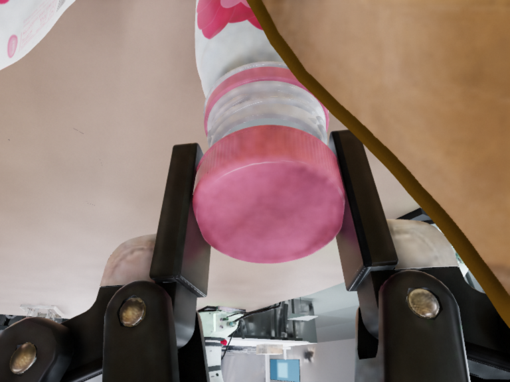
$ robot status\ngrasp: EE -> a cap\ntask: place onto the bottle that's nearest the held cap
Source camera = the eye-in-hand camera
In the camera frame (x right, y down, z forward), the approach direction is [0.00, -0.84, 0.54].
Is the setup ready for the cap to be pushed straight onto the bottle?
No. Tilt the cap's back end 15 degrees farther from the camera, pivoting on its leading end. Then slide it straight on.
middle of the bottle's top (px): (267, 156)
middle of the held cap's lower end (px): (267, 190)
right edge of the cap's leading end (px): (341, 187)
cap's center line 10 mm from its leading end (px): (268, 216)
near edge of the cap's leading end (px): (265, 124)
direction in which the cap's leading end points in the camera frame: [0.01, -0.67, 0.75]
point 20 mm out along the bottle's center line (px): (269, 214)
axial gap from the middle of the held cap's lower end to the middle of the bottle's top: 12.6 mm
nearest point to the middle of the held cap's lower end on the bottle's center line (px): (268, 190)
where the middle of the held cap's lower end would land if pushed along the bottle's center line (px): (266, 155)
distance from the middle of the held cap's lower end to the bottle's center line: 0.4 mm
